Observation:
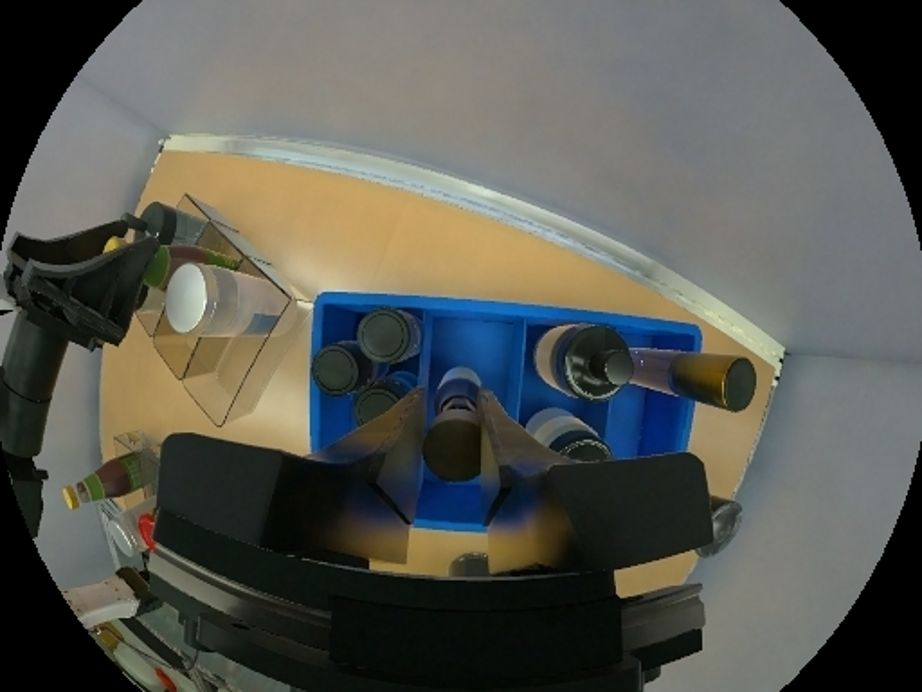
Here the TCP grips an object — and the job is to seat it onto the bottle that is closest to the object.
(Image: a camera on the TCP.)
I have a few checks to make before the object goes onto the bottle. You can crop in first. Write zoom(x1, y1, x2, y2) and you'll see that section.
zoom(370, 330, 560, 520)
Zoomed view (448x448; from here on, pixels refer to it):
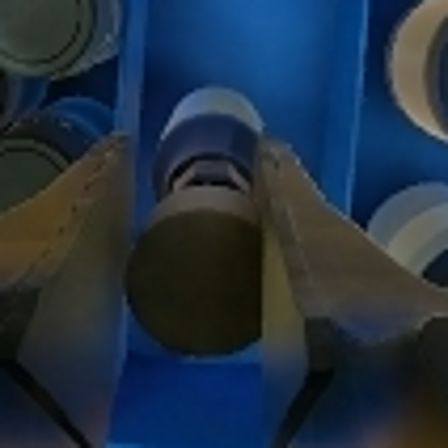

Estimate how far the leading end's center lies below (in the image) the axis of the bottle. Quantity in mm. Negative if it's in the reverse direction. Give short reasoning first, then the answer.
Leading end at [208, 253], bottle at [210, 214]
Gap along the axis ≈ 41.7 mm
Pushed straight on, it lands at [211, 200]
Its miss has a component of 13.3 px toward the top of the picture
Scale that way ≈ 3.97 px/mm
Offset = 13.3 / 3.97 = 3.4 mm
Answer: -3.4

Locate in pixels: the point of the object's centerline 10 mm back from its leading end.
[206, 270]

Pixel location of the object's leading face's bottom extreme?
[208, 319]

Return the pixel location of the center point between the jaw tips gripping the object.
[208, 129]

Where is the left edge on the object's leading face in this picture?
[136, 252]

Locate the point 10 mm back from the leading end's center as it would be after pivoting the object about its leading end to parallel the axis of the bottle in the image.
[207, 271]
